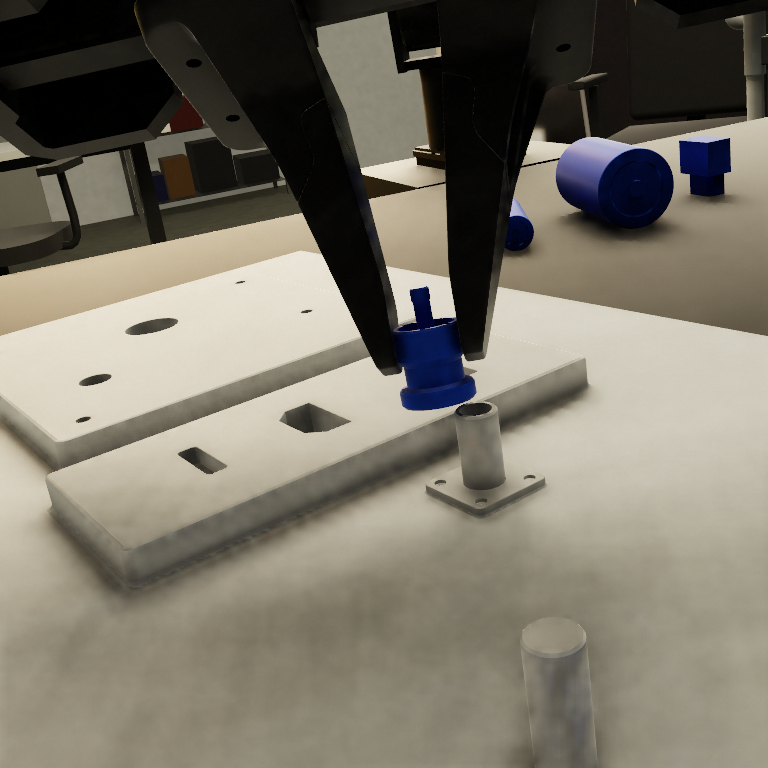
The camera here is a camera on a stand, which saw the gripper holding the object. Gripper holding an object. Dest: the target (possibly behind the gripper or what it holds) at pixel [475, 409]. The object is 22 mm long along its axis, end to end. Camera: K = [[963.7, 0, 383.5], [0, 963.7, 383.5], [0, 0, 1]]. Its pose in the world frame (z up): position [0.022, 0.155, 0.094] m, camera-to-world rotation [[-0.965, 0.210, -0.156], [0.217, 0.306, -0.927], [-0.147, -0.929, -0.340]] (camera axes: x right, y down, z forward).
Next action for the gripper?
Swing the object's top 3° to the right and 9° toward the viewer, pivoting on its lower end. Shift the object 7 mm to the right and 2 mm toward the viewer. Then slide it straight on.
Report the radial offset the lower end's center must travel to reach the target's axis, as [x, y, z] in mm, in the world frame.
[-6.0, 3.1, 0.0]
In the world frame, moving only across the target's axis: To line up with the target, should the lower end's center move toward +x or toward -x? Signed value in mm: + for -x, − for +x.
6
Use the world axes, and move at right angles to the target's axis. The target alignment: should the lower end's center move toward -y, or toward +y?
+y
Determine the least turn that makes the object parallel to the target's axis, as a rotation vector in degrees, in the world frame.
[-9, -1, 0]
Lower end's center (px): (439, 400)
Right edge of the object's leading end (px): (477, 393)
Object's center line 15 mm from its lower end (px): (425, 324)
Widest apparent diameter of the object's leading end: 76 px
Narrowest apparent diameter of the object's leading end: 16 px
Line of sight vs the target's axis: 68°
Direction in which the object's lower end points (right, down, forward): [0.19, 0.96, 0.19]
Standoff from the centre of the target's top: 2 mm
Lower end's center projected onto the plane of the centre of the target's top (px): (441, 410)
